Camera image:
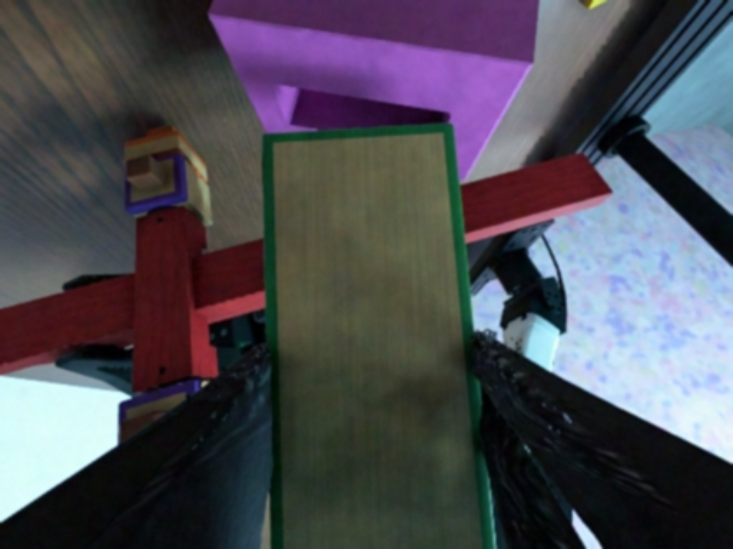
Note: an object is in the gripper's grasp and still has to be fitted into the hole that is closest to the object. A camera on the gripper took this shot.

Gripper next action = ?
Swing the object's tail end 16° left and 4° toward the camera, pivoting on its leading end. Move the object 14 mm away from the camera. Then slide it straight in.
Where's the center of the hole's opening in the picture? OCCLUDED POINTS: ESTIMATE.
(361, 119)
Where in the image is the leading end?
(358, 139)
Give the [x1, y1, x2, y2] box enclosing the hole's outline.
[271, 83, 452, 150]
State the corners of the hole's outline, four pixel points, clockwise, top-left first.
(271, 83), (452, 112), (438, 150), (286, 124)
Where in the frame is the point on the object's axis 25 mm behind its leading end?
(362, 208)
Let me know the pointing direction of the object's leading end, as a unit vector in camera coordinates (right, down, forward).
[-0.06, -0.99, 0.11]
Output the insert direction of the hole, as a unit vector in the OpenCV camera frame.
[0.20, -0.95, 0.22]
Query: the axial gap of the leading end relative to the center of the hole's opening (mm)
20
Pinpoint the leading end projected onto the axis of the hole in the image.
(351, 160)
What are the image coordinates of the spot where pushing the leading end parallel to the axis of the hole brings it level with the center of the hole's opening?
(369, 94)
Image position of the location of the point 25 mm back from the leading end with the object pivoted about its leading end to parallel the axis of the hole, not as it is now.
(342, 203)
